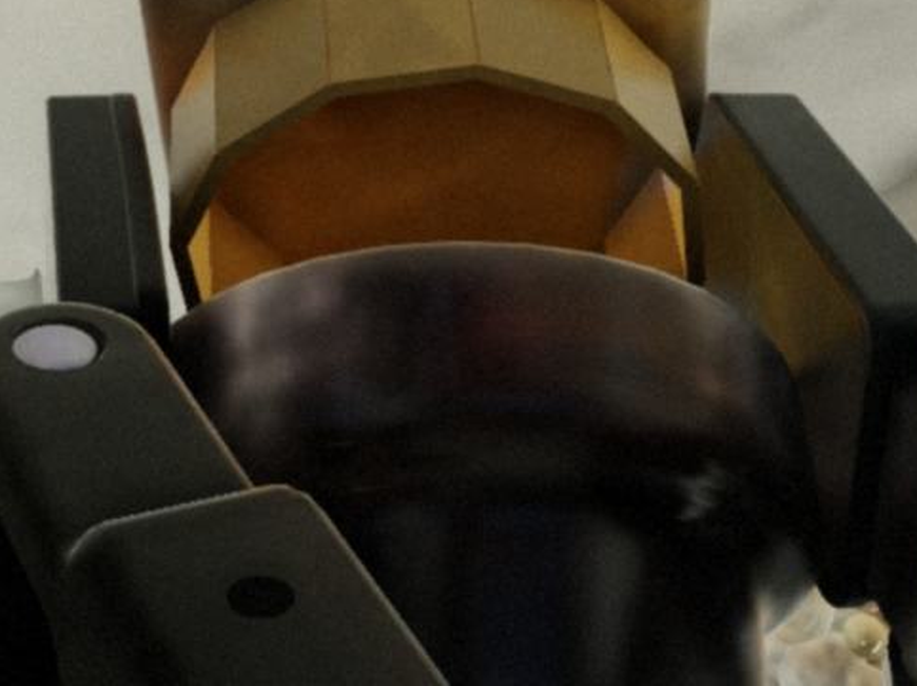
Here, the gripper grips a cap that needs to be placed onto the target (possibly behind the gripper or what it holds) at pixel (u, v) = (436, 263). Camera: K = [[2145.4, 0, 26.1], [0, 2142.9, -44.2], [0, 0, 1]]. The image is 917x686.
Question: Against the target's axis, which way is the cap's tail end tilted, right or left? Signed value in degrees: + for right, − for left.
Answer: -2
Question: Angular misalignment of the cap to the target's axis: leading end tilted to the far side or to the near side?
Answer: near side
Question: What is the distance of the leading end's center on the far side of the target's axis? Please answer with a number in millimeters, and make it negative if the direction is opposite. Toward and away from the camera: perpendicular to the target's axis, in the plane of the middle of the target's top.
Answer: 3.4
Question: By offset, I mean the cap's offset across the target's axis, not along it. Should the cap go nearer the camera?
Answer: Yes
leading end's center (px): (449, 392)
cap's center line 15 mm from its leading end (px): (465, 593)
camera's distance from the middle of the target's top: 16.2 cm
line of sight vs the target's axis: 47 deg
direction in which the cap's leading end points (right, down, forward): [0.06, -0.76, 0.65]
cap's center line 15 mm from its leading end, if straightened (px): (470, 571)
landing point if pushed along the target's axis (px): (438, 294)
